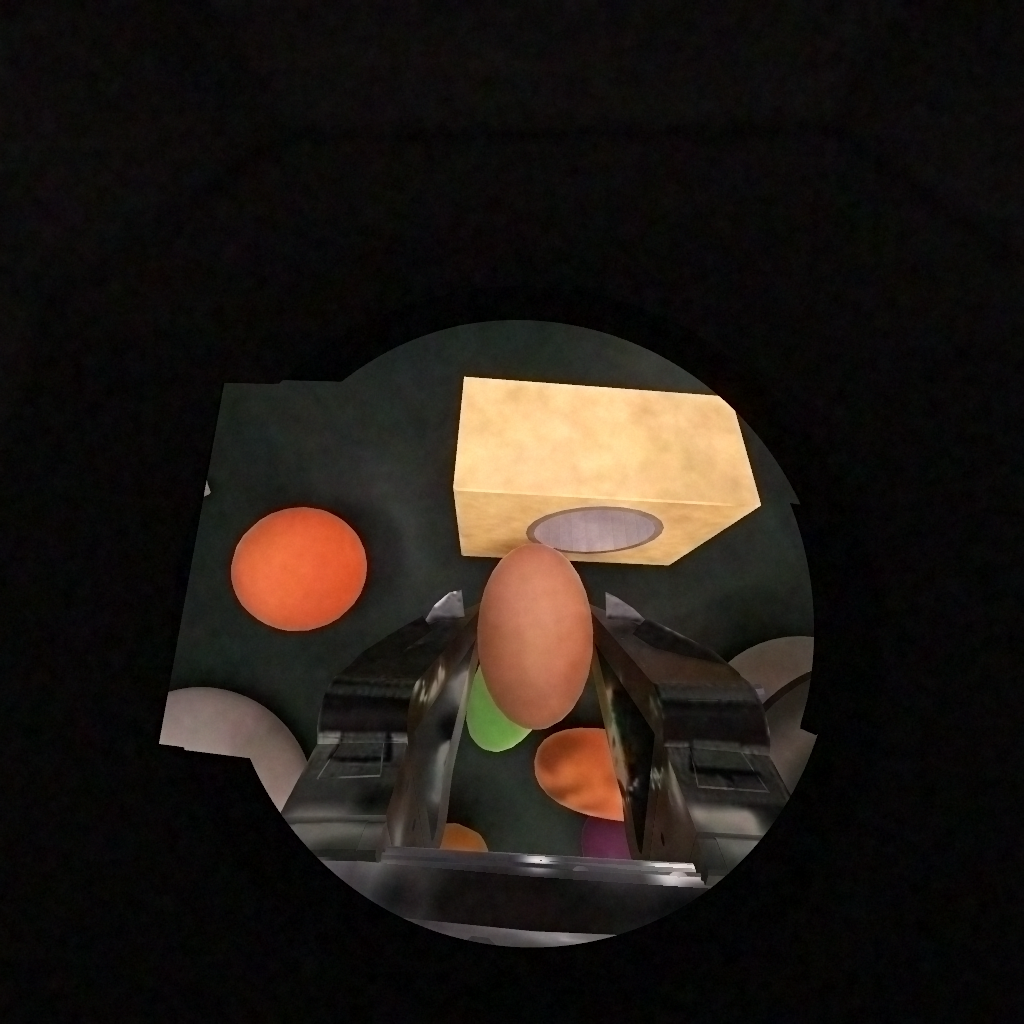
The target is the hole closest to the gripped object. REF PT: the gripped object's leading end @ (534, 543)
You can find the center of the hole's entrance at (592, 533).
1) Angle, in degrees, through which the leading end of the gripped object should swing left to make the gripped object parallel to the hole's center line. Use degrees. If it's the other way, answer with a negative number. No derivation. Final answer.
0

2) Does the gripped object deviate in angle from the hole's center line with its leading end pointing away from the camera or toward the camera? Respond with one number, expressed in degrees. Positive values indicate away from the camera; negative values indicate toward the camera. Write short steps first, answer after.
If it were straight, the gripped object would be seen about 70° from end-on
It's seen about 77° from end-on
Its rear end leans 77 - 70 = 7° away from the camera, so its leading end points toward the camera
So: -7
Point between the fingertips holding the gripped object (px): (537, 624)
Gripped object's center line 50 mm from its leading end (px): (535, 689)
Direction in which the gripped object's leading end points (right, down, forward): [0.01, -0.95, 0.30]
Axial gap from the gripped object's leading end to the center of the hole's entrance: 3.8 mm
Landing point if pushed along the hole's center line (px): (534, 534)
